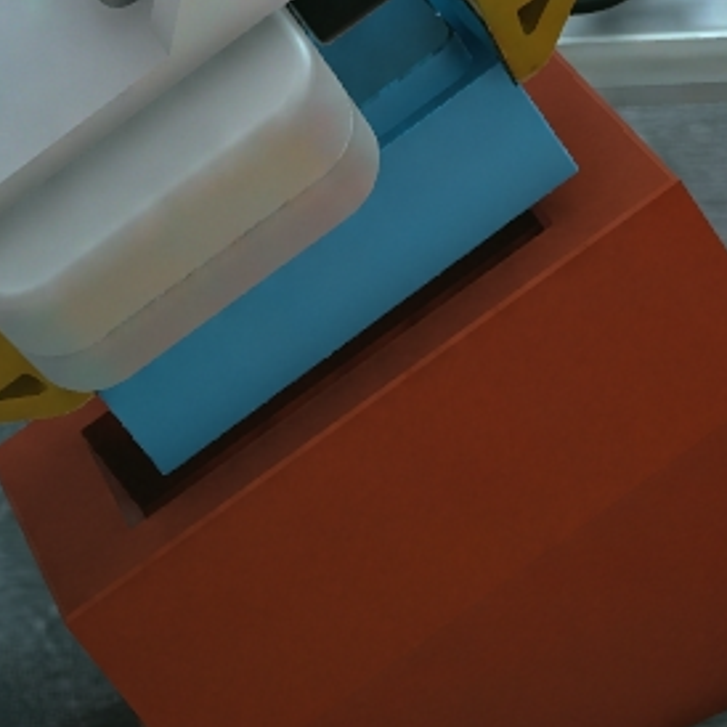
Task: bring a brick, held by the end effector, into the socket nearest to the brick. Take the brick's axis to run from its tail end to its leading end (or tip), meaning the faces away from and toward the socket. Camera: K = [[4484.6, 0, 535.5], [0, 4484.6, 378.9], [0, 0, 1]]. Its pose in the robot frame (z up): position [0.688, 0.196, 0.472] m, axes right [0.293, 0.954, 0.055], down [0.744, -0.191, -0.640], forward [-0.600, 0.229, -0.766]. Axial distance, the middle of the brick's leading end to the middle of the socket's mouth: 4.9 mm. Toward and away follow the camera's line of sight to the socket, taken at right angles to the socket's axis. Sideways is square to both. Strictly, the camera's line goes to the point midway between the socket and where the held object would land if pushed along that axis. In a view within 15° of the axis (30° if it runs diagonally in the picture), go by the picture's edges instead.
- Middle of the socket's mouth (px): (311,330)
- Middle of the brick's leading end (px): (335,271)
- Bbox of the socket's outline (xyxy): [79, 139, 554, 530]
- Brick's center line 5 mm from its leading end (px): (314,244)
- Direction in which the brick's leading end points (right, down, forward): [0.49, 0.68, 0.54]
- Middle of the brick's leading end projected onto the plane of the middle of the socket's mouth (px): (356,300)
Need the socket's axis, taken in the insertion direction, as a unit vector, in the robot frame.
[0.41, 0.46, -0.79]
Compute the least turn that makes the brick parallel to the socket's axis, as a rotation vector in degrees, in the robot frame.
[1, -5, -2]
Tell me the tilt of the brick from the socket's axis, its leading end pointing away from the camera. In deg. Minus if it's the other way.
5
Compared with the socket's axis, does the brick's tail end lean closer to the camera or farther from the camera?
Closer
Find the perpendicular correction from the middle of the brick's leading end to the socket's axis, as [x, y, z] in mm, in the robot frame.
[0.9, -6.1, -3.1]
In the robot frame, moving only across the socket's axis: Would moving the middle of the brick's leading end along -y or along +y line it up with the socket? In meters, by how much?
0.0061 m -y
